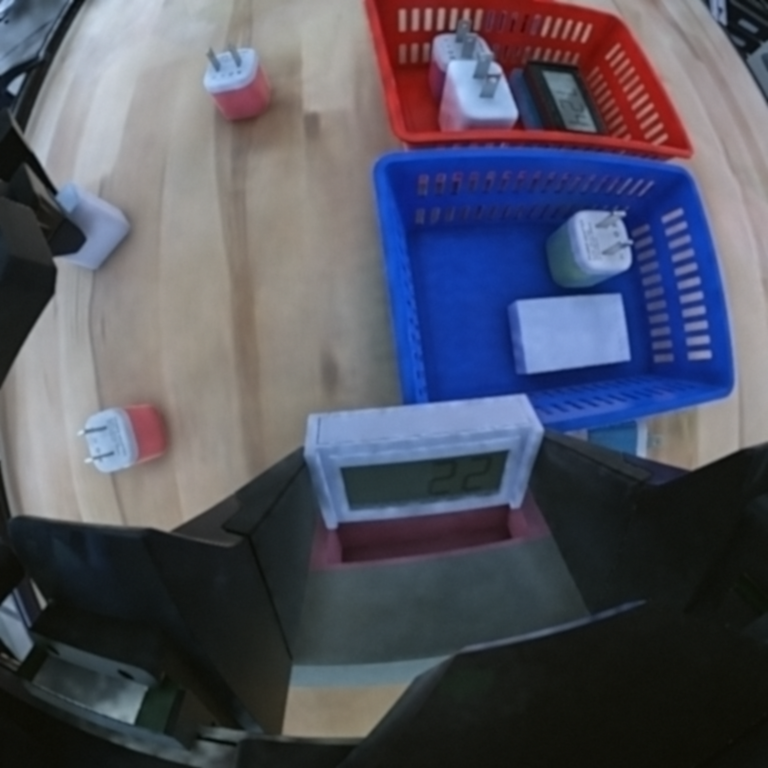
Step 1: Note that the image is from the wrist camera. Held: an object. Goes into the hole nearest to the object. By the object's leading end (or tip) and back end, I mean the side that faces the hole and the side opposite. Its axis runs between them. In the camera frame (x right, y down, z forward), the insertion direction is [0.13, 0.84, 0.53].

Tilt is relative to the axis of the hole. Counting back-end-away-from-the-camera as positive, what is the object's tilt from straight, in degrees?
-5 degrees

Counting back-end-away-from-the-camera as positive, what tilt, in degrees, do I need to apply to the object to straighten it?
5 degrees
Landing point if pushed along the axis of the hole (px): (424, 520)
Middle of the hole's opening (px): (426, 527)
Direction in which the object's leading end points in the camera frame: [0.06, 0.79, 0.60]

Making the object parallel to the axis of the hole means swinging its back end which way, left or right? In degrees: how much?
4° left

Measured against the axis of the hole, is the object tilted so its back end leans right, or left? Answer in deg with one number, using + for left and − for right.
-4
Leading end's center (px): (423, 501)
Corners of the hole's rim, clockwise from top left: (329, 515), (513, 489), (530, 535), (326, 564)

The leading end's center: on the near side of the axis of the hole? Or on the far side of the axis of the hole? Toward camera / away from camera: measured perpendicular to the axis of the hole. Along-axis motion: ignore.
Far side

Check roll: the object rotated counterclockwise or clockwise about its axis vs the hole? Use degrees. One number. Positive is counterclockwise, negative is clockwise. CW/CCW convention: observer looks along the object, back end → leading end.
0

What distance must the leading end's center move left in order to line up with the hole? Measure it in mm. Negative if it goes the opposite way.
-0.3
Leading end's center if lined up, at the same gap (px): (424, 509)
